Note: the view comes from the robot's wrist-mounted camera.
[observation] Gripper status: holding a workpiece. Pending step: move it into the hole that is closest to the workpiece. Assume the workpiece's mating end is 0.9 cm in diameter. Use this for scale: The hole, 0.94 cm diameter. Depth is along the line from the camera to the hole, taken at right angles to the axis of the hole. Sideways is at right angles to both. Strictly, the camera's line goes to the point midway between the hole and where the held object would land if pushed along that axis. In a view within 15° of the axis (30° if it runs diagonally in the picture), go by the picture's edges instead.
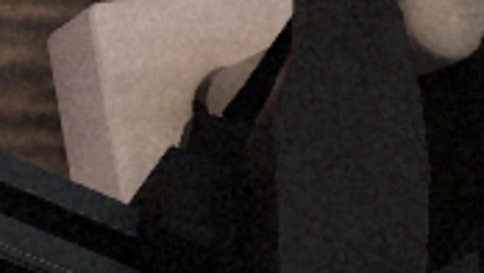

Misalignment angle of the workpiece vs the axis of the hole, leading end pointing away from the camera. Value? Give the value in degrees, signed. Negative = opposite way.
3
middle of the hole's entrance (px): [234, 109]
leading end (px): [243, 104]
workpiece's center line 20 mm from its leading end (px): [315, 68]
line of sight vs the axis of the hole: 27°
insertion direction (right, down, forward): [-0.44, 0.21, 0.87]
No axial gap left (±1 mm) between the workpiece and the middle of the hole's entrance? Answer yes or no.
no
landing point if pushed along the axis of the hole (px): [232, 109]
